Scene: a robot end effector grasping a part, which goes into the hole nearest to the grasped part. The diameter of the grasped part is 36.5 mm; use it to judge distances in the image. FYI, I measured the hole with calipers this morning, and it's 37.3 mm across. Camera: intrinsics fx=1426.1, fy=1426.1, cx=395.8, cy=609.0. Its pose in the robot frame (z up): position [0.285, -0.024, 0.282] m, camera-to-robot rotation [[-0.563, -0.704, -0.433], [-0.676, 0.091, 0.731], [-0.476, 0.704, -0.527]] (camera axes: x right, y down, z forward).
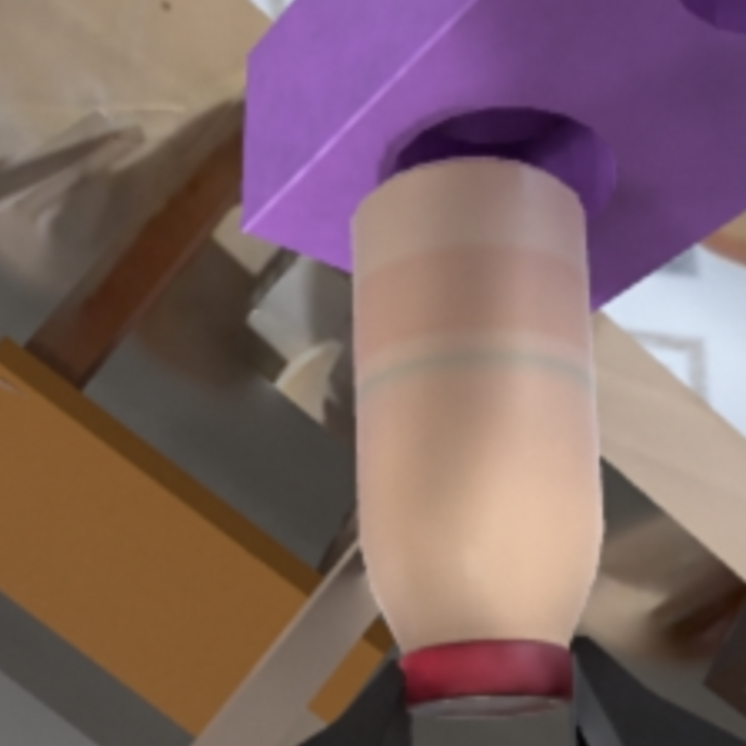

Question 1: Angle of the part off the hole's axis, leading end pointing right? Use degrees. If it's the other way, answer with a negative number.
-1

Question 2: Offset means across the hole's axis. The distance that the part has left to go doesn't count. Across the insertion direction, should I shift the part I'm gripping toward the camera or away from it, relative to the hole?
I should shift it away from the camera.

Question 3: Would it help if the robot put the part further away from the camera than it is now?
Yes

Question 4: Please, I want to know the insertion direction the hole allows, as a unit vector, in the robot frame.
[0.51, 0.17, -0.84]

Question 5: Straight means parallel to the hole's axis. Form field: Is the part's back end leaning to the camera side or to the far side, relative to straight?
The back end leans 8° to the far side.

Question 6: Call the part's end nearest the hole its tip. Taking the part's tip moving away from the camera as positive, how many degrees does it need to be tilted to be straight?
8°

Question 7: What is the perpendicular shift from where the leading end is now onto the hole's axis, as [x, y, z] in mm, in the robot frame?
[-6.8, -0.7, -4.3]

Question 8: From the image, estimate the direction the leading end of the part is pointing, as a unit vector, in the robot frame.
[0.61, 0.08, -0.78]

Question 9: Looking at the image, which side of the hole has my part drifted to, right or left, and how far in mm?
Left, 6 mm

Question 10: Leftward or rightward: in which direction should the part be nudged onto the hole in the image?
Rightward

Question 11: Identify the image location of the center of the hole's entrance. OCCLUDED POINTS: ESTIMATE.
(502, 184)

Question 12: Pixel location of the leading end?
(466, 208)

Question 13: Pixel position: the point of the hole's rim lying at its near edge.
(501, 106)

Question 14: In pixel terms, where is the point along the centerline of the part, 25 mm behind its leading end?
(472, 356)

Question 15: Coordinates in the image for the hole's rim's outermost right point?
(618, 177)

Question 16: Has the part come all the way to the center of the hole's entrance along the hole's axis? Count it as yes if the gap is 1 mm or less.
no

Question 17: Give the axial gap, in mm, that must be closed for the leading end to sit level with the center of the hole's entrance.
8 mm

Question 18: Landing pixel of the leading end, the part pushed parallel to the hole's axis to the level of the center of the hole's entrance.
(464, 165)

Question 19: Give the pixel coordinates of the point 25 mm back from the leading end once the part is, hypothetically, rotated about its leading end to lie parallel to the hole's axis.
(470, 346)
